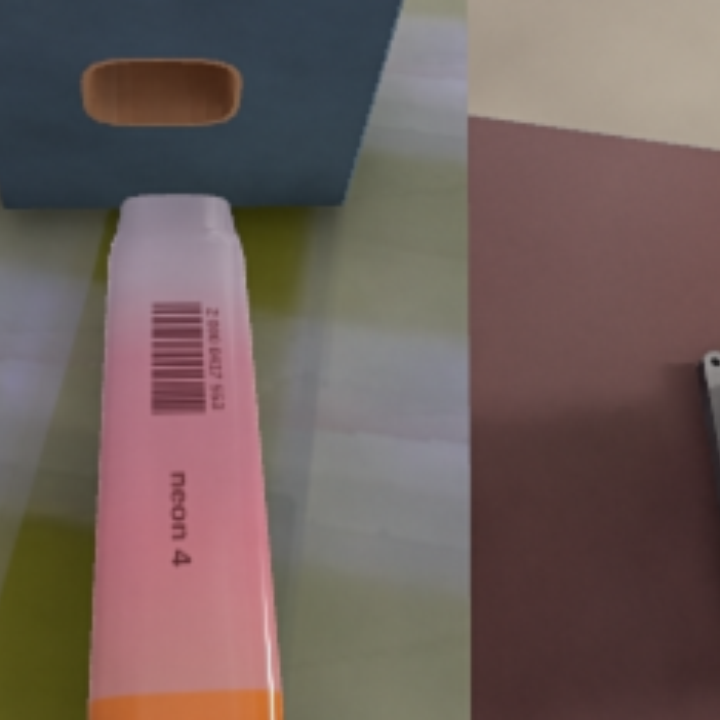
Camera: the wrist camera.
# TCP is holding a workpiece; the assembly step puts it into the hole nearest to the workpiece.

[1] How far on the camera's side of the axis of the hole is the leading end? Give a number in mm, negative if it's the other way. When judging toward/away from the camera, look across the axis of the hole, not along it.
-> -2.8

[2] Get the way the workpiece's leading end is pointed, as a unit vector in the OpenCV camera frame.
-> [-0.06, -0.76, 0.65]

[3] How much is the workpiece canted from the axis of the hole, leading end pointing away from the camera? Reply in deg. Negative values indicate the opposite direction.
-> 3.7

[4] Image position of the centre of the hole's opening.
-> (162, 93)

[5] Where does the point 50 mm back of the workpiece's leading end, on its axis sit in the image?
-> (180, 452)

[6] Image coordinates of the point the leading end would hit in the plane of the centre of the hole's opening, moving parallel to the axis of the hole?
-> (172, 102)

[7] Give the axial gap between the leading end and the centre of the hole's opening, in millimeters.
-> 28.7 mm

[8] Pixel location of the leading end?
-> (175, 211)

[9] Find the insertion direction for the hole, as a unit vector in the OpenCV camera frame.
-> [-0.06, -0.80, 0.60]

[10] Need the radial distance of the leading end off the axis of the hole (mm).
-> 3.5 mm
